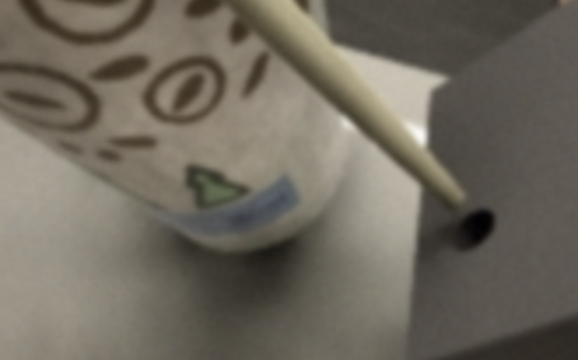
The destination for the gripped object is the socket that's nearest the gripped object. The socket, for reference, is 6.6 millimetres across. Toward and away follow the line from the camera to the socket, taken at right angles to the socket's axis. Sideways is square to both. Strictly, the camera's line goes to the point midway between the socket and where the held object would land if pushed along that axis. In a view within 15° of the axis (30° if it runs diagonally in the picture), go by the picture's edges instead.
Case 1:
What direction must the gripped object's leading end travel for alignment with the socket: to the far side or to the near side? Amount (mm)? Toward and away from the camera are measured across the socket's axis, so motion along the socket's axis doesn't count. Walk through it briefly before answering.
Leading end at (457, 202), socket at (472, 230)
Gap along the axis ≈ 2.1 mm
Pushed straight in, it lands at (466, 212)
Its miss has a component of 17.1 px to the far side
Scale that way ≈ 4.48 px/mm
Offset = 17.1 / 4.48 = 3.8 mm
=> 3.8 mm to the near side

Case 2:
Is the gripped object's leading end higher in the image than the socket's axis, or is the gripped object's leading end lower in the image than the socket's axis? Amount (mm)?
1.1 mm higher

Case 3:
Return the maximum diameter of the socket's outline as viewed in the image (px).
53

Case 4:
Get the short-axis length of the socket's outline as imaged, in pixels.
30

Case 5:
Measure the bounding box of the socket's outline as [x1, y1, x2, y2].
[451, 209, 494, 251]

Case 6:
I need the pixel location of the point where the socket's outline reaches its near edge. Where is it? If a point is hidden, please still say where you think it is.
(483, 241)

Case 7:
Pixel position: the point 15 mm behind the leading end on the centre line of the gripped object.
(385, 128)

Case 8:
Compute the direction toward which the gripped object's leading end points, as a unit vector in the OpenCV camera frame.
[0.70, 0.50, 0.52]

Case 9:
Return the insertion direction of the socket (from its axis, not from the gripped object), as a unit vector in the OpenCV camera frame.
[0.70, 0.49, 0.52]

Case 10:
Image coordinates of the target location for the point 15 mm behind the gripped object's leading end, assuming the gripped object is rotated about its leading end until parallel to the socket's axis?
(384, 130)

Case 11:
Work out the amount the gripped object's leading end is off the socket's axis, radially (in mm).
4.0
